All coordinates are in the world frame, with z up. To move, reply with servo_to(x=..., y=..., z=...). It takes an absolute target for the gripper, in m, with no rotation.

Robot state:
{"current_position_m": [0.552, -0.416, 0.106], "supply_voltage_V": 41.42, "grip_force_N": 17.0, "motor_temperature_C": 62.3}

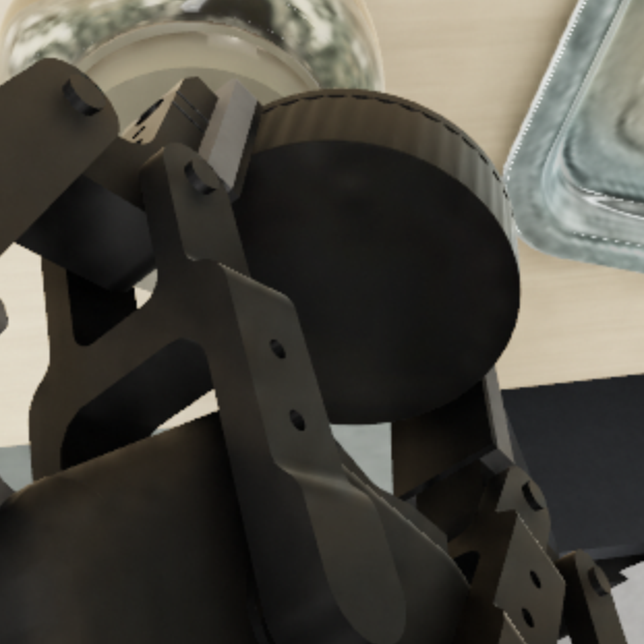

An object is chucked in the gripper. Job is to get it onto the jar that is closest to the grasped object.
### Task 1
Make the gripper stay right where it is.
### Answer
servo_to(x=0.552, y=-0.416, z=0.106)
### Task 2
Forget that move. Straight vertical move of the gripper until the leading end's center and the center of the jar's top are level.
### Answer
servo_to(x=0.552, y=-0.416, z=0.088)
